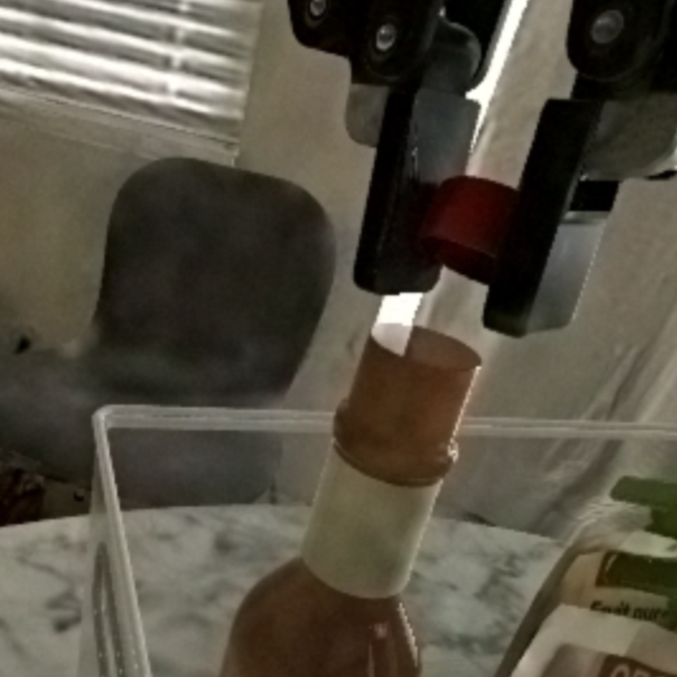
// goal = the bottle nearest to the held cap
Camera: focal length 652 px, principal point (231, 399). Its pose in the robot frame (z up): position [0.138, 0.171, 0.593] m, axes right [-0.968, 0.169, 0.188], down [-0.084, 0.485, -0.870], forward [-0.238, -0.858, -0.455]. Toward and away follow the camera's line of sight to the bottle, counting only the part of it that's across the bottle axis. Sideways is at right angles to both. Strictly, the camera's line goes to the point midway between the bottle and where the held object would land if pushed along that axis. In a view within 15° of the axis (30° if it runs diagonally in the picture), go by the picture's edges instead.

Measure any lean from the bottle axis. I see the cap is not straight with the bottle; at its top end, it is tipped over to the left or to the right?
It is tipped to the right.
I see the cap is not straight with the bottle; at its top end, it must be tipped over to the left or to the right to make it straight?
It must be tipped to the left.
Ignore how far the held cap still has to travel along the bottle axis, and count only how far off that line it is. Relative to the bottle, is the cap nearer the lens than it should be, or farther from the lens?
Farther
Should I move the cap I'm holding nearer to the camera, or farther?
I should move it nearer.
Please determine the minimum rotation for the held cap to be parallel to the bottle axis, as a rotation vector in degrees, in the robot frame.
[-16, 19, 0]
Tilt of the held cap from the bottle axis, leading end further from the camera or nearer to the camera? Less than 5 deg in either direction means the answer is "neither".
nearer
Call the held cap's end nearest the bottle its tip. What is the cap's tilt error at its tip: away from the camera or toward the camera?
The tip is off by 24° toward the camera.
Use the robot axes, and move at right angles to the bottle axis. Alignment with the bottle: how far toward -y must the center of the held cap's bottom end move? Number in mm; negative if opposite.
-3.0
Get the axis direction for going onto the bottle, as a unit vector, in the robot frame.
[0.00, 0.00, -1.00]
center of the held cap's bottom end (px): (474, 265)
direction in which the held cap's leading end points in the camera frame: [-0.44, 0.89, 0.09]
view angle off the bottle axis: 72 deg
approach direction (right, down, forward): [-0.19, 0.87, 0.46]
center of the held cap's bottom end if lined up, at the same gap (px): (453, 266)
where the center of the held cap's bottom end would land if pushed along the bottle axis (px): (446, 342)
